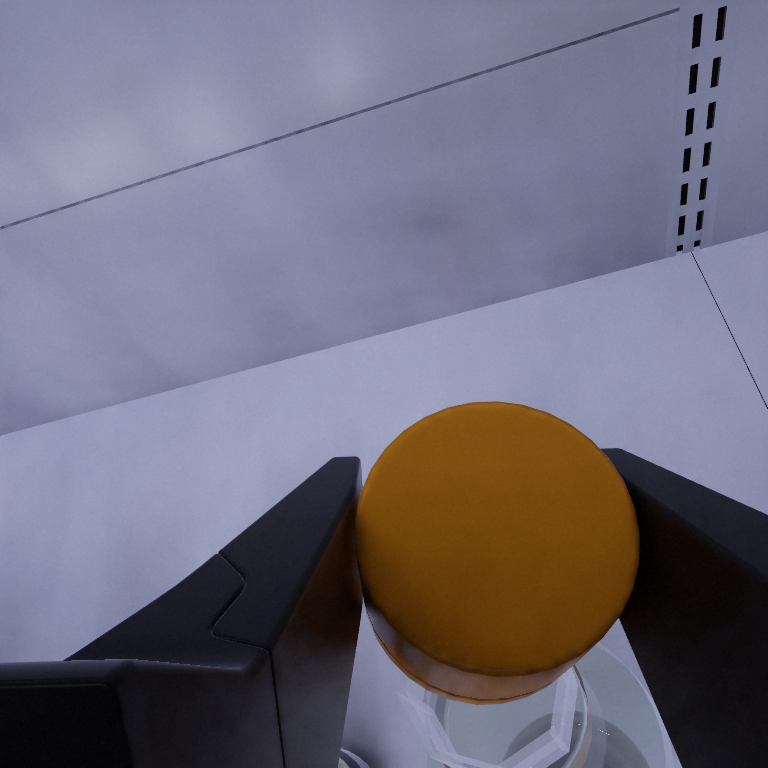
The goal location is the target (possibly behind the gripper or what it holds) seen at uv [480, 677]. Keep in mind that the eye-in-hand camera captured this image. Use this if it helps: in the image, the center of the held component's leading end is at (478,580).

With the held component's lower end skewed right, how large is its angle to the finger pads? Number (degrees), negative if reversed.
0
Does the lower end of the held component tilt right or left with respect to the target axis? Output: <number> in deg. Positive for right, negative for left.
-14
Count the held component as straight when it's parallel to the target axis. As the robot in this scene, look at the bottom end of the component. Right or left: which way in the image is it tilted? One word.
left
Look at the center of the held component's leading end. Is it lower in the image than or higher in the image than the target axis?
Higher
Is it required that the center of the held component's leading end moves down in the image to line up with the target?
Yes
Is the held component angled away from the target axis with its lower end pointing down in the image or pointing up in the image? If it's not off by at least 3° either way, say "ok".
Up
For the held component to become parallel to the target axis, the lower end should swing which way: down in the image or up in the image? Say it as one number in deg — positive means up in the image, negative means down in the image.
-4
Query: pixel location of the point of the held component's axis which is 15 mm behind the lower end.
(488,551)
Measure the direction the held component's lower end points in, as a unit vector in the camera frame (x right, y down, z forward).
[0.03, 0.48, 0.88]
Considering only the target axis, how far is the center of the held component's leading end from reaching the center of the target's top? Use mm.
Hard to tell when looking along the axis: about 15 to 29 mm. A side view would help.
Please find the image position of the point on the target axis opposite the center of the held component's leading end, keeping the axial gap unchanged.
(457,650)
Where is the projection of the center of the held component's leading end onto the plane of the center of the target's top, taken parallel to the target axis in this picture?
(498,615)
